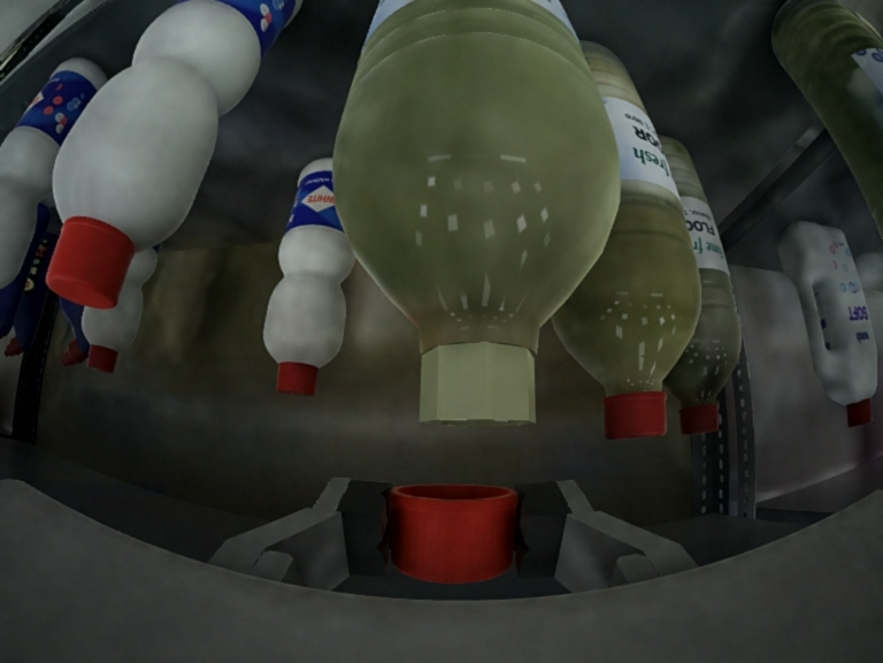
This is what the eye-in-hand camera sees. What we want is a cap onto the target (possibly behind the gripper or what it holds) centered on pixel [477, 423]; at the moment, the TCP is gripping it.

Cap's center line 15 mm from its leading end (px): (452, 550)
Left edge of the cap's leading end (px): (389, 488)
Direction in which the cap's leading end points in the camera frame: [0.02, -0.96, 0.29]
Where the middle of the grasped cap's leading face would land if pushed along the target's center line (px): (455, 425)

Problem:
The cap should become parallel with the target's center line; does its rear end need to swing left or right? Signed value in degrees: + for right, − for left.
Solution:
0

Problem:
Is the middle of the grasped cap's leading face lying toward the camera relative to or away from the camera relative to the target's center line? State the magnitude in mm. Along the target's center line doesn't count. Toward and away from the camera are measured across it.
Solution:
Hard to tell from this view: probably between 3.0 mm away and 18.0 mm away. I'd look again from closer, or from another side.

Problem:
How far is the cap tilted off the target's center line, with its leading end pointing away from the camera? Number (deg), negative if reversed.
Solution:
-1
